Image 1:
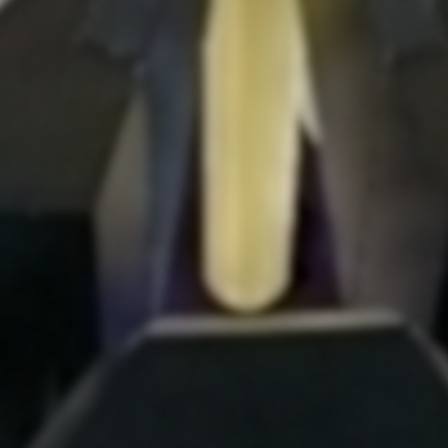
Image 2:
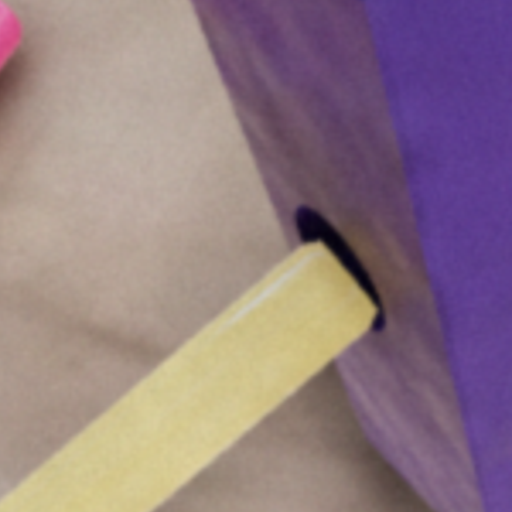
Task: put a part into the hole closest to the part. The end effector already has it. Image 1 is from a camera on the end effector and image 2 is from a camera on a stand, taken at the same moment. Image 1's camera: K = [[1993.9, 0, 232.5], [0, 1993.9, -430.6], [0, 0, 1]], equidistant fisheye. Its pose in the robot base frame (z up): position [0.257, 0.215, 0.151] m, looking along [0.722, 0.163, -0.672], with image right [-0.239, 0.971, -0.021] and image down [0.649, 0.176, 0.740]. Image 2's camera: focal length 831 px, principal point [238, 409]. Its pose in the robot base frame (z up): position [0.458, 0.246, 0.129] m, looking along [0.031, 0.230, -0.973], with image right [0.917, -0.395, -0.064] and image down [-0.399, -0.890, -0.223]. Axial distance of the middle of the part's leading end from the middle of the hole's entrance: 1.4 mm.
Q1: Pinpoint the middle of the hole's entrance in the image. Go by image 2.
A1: [339, 269]

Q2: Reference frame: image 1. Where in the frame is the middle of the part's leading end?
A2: [246, 282]

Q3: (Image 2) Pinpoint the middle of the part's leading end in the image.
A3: [348, 275]

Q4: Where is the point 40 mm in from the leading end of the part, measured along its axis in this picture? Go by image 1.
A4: [254, 52]

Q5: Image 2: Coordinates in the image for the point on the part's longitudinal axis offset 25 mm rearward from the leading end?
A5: [132, 457]

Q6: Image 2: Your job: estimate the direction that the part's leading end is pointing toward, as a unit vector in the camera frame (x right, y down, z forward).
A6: [0.76, -0.63, -0.17]

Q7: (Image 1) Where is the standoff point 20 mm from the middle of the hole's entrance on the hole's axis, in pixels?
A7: [278, 172]

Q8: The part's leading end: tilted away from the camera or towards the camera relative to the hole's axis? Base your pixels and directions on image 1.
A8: towards

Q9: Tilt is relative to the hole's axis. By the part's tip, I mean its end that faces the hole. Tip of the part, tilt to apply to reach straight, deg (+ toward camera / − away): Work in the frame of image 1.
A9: -15°

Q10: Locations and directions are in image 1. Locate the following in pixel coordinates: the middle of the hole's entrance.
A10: [269, 241]

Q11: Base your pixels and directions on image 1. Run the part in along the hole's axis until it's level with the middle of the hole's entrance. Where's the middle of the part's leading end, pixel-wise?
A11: [246, 286]

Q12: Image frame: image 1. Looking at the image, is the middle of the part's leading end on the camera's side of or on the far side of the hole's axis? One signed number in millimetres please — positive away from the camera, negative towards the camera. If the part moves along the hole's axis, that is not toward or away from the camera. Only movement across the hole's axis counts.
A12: -6.2

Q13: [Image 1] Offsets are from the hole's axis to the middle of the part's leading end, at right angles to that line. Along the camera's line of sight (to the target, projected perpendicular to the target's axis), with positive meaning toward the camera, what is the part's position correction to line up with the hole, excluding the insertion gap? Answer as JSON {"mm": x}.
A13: {"mm": -6.2}

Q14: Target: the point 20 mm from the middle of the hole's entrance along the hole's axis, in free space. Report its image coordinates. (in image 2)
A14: [161, 393]

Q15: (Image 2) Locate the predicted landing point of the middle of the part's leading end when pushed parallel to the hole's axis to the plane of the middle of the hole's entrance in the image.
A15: [361, 266]
